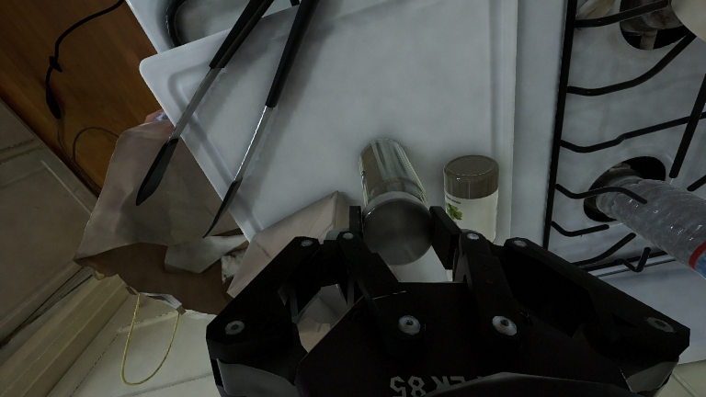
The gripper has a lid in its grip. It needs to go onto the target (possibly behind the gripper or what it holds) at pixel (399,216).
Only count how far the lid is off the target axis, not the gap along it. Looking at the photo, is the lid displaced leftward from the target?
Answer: Yes
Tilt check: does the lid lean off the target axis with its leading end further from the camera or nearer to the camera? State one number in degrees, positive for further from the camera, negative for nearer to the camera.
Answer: 13
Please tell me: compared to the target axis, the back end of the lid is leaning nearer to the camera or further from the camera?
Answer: Nearer
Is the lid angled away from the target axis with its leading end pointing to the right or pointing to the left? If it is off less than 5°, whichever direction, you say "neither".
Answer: neither
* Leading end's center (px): (394, 224)
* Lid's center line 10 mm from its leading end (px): (397, 231)
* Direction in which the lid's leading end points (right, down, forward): [-0.02, -0.31, 0.95]
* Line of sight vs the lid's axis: 26°
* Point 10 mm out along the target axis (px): (402, 225)
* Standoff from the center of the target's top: 7.2 mm
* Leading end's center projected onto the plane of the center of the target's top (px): (392, 218)
